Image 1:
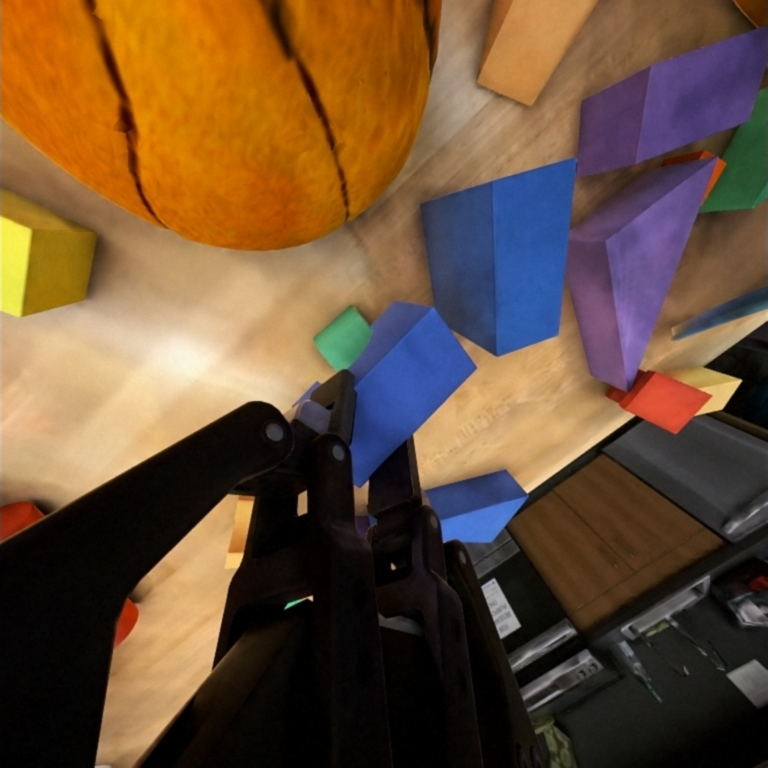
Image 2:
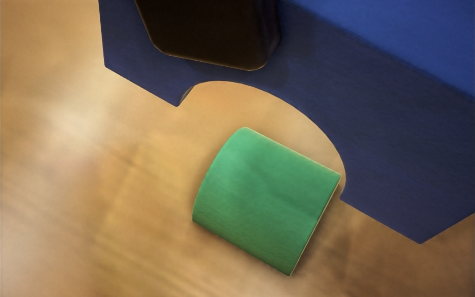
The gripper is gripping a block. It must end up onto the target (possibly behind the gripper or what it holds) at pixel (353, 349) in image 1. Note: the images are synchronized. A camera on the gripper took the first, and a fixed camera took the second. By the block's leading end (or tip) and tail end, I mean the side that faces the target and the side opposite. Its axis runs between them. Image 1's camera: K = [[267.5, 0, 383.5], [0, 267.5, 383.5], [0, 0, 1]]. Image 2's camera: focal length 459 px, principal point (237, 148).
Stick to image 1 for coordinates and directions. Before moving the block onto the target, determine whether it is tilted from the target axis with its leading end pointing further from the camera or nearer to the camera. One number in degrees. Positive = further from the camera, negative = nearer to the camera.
4.0
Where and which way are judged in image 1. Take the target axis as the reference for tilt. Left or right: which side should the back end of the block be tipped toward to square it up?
Left
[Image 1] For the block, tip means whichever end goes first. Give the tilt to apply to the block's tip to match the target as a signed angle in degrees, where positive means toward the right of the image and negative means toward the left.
+7.7°
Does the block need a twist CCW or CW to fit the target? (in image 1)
It needs a 1.7° twist CW.
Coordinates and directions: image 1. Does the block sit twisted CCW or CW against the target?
It sits twisted 1.7° CCW.
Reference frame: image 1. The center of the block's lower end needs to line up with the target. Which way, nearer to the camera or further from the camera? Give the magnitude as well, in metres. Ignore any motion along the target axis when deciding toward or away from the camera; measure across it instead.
0.0015 m nearer
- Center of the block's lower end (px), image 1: (366, 375)
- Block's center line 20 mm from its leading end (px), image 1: (379, 389)
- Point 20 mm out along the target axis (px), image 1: (358, 361)
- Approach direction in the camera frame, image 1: [-0.25, -0.46, 0.85]
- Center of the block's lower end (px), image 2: (291, 95)
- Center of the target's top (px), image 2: (274, 171)
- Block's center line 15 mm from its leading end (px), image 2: (313, 50)
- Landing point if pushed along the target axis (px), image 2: (273, 176)
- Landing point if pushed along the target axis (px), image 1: (355, 351)
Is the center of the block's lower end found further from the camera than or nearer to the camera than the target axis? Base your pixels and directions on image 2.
Nearer
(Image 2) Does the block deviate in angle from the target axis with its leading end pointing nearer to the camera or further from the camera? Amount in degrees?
1.2 degrees further
